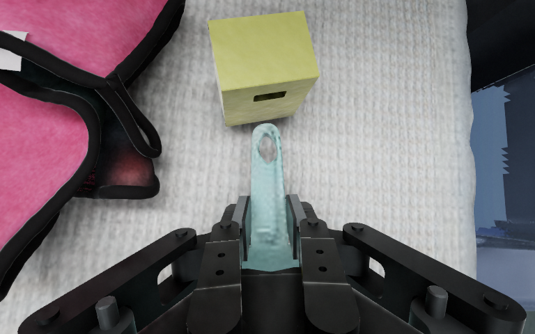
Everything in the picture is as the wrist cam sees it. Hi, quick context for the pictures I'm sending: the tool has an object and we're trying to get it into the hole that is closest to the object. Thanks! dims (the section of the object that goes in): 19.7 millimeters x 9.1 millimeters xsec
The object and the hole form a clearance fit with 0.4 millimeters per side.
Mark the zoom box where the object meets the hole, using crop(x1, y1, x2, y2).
crop(150, 20, 360, 230)
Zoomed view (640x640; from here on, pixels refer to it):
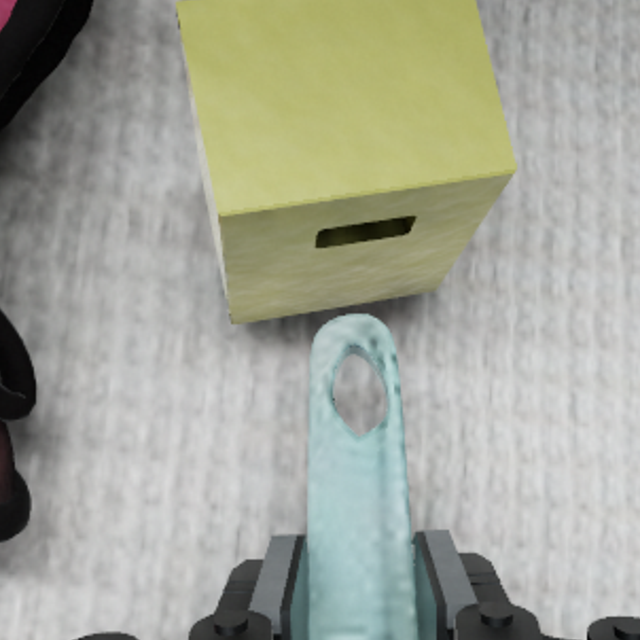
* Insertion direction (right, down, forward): [-0.21, -0.97, 0.11]
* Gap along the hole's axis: 13.7 mm
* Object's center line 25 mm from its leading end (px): (357, 430)
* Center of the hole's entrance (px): (365, 232)
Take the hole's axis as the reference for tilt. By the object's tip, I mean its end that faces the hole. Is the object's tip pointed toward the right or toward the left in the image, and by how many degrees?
Toward the right, 10°
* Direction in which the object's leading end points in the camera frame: [-0.04, -0.98, 0.18]
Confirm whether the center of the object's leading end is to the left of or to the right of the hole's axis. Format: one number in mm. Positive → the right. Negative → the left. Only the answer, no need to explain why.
-6.3
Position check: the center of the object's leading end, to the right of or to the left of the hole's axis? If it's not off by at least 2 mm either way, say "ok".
Left
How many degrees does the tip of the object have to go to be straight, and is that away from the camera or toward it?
5°, toward the camera
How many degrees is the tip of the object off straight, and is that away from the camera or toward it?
5°, away from the camera
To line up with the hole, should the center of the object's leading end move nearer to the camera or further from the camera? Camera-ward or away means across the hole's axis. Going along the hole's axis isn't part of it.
Nearer
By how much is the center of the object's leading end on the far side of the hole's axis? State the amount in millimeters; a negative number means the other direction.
12.3
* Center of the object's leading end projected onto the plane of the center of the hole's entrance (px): (340, 259)
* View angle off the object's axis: 70°
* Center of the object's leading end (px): (353, 318)
